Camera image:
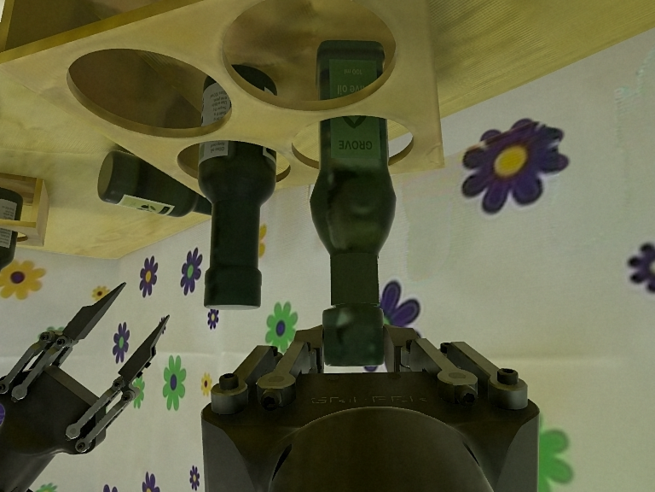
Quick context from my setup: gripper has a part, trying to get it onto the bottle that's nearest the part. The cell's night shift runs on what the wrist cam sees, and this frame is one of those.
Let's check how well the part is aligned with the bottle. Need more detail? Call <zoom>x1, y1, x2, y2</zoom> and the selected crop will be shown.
<zoom>310, 280, 420, 390</zoom>
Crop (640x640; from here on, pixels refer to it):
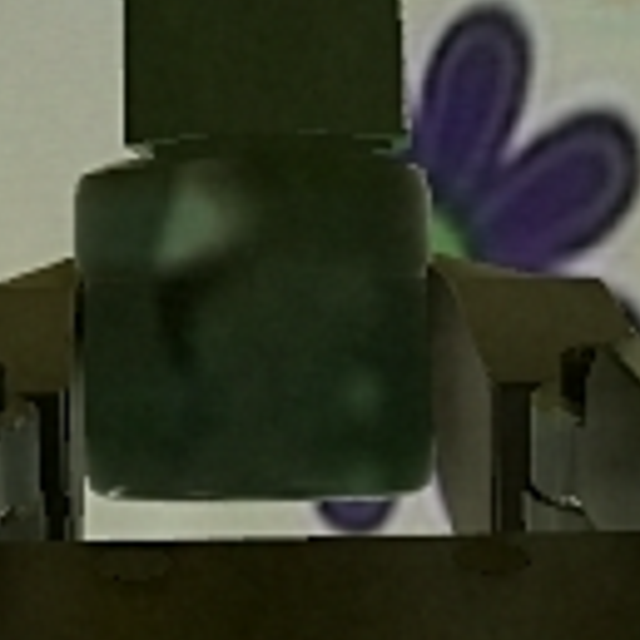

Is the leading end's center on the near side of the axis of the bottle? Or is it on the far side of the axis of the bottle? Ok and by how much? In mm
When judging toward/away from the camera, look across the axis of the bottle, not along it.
Hard to tell from this view: probably between 5 mm to the near side and 13 mm to the far side. I'd look again from closer, or from another side.

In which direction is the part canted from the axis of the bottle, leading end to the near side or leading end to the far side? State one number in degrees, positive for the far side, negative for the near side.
-1

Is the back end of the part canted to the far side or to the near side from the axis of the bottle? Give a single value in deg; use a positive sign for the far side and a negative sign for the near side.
1

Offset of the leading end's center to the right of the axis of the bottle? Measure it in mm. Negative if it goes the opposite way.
-2
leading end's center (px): (249, 163)
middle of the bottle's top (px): (269, 147)
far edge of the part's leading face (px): (250, 177)
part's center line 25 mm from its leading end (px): (258, 451)
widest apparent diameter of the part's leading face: 347 px
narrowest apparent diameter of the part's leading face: 29 px
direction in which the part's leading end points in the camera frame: [-0.02, -0.97, 0.23]
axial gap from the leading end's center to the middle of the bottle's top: 1 mm
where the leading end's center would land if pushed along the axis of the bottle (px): (249, 150)
